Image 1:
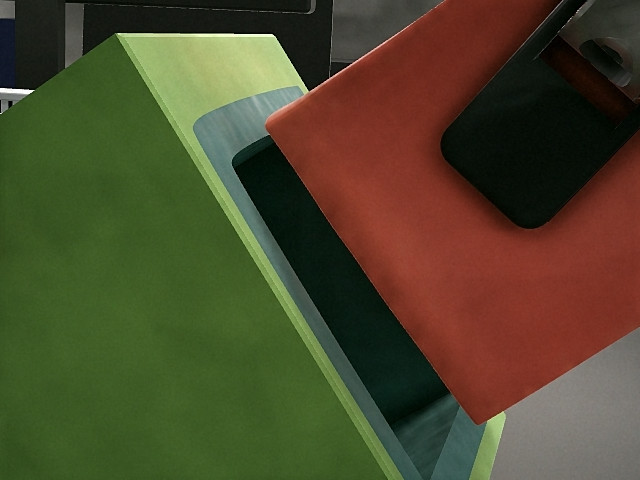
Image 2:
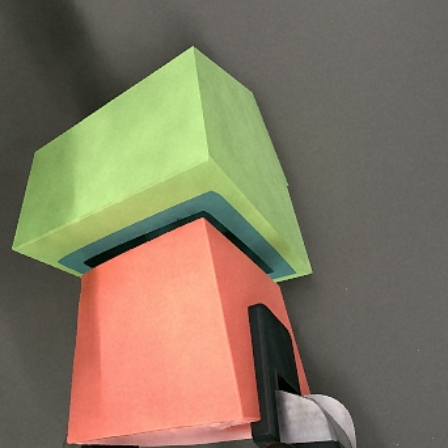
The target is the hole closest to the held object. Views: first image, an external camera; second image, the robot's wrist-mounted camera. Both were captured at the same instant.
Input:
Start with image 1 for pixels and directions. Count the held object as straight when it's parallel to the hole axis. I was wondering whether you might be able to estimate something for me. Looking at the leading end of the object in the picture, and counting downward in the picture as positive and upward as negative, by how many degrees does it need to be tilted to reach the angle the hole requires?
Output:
-4°
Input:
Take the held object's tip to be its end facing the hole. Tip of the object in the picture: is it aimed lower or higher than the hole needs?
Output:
lower
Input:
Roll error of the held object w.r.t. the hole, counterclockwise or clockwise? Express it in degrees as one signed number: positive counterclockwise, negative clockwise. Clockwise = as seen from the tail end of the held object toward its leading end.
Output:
1
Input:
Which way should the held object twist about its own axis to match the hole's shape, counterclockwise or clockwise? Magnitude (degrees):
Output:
clockwise, 1°
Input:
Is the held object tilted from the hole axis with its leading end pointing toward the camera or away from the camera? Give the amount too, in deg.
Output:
toward, 2°
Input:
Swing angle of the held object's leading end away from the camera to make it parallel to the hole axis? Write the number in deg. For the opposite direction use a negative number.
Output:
2
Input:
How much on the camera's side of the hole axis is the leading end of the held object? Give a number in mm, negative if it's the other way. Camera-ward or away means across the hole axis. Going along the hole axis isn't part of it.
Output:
-2
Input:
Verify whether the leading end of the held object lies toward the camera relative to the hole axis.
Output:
no
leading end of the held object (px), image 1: [387, 242]
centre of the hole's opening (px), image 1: [361, 279]
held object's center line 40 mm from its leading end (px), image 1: [565, 120]
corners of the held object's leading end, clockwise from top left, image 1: [248, 110], [318, 96], [493, 342], [477, 432]
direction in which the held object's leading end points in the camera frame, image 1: [-0.79, 0.56, 0.24]
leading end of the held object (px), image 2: [180, 279]
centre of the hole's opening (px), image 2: [180, 266]
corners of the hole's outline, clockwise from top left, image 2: [74, 260], [206, 209], [275, 271], [164, 300]
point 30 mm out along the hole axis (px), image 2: [184, 336]
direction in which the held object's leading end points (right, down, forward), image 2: [-0.02, -0.79, 0.62]
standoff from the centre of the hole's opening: 8 mm
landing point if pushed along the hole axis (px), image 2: [179, 262]
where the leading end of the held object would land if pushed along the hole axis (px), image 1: [353, 262]
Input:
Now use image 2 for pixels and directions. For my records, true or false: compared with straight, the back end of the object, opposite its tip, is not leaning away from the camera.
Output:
True
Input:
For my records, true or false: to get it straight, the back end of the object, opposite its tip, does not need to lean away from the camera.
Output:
False
